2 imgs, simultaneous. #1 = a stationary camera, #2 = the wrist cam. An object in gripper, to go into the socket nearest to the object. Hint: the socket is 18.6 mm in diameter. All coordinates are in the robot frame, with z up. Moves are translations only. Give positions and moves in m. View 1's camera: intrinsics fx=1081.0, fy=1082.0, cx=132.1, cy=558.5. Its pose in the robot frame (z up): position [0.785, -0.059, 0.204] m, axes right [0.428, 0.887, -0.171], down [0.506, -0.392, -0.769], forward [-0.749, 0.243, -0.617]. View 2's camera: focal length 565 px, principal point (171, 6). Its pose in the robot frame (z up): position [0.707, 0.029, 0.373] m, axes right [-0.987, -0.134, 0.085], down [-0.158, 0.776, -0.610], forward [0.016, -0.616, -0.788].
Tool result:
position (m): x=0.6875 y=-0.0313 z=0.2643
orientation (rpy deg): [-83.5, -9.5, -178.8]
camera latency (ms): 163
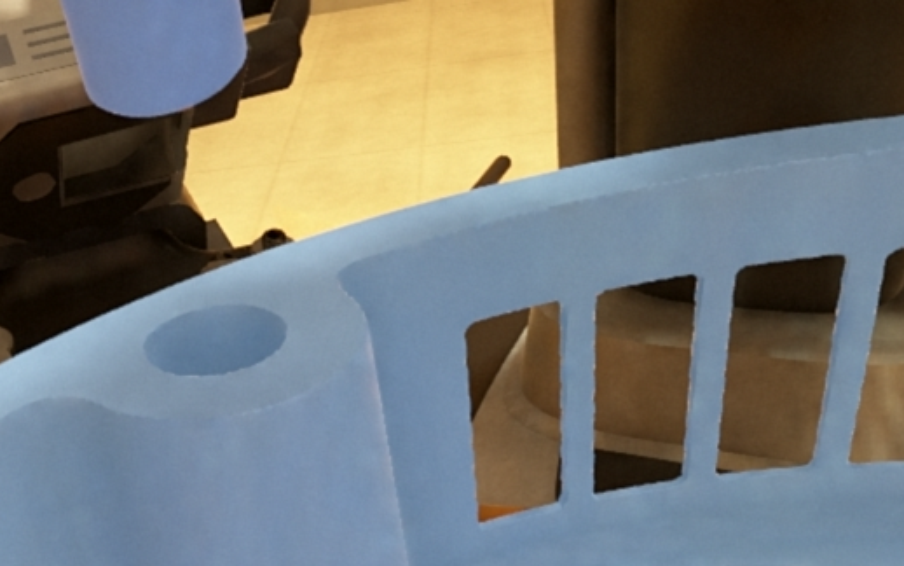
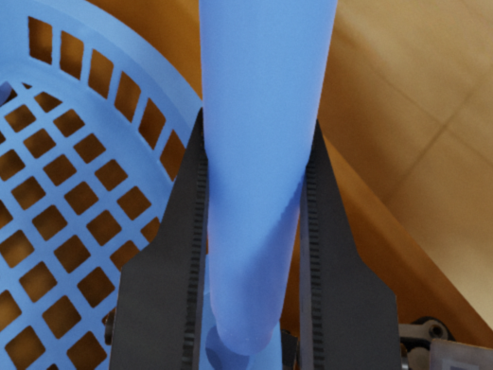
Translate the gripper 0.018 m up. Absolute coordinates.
x=0.6875 y=-0.0313 z=0.2823
